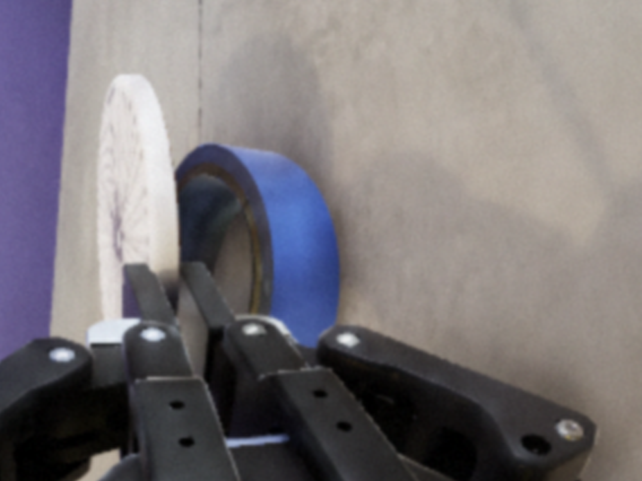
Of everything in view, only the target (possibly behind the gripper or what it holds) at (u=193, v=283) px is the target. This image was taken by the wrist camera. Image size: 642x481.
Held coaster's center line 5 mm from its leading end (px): x=126, y=238
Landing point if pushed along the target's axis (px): x=202, y=244

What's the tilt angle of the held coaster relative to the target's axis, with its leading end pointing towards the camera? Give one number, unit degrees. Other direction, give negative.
+12
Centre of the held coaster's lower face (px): x=142, y=237
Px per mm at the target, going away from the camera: 1.4

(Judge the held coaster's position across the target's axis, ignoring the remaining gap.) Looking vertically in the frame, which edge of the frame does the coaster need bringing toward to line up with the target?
The bottom edge

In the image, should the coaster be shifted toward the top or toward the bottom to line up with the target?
Toward the bottom

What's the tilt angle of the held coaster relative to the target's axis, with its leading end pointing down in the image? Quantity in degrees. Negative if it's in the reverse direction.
-8

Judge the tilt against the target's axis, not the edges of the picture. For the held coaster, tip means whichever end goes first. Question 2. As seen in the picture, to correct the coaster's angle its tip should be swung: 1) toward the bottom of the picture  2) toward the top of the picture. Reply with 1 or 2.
1
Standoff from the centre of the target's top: 22.1 mm
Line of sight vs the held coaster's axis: 79°
